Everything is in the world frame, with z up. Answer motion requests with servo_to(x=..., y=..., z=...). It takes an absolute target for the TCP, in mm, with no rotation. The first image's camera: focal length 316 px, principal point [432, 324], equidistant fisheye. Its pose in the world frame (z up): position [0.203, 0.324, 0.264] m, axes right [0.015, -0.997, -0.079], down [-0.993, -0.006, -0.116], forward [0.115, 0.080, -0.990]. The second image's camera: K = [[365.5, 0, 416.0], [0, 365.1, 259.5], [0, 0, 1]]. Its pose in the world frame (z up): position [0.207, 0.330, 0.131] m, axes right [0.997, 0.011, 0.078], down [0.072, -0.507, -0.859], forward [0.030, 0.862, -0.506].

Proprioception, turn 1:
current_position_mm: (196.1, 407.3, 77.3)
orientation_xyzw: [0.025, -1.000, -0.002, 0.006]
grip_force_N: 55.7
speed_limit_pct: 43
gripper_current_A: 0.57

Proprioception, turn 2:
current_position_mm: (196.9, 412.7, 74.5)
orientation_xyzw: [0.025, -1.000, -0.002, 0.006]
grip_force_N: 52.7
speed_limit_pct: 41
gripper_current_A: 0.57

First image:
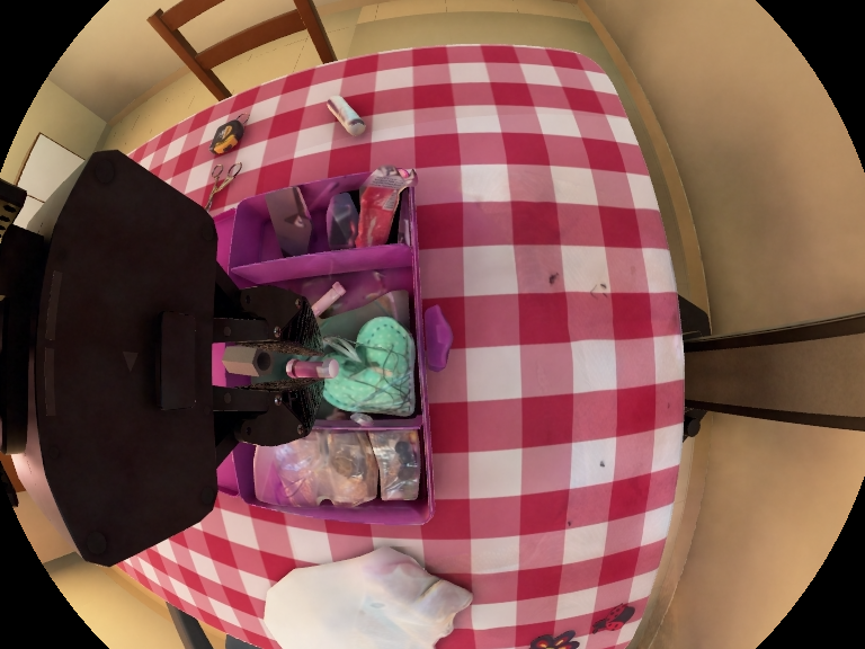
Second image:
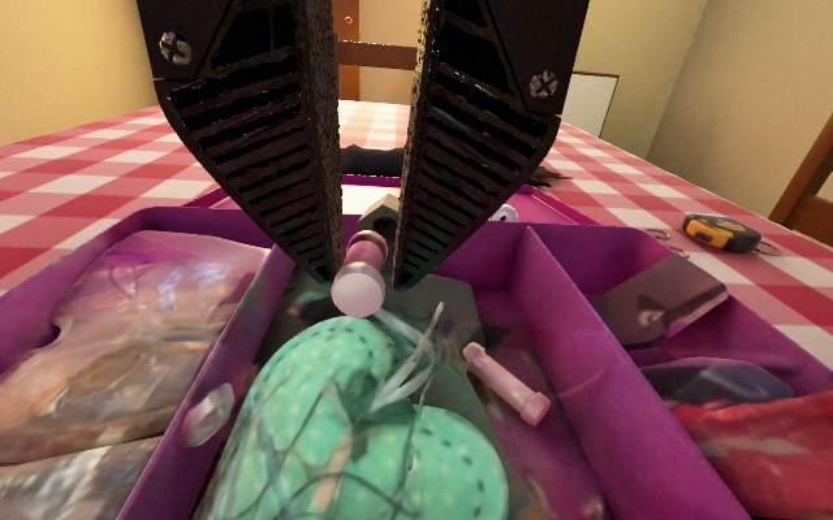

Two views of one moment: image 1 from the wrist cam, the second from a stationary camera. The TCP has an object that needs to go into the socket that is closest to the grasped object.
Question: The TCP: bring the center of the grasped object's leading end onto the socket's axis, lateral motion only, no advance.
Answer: servo_to(x=200.2, y=412.2, z=72.5)
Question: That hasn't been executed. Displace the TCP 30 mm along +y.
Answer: servo_to(x=196.9, y=442.7, z=74.5)
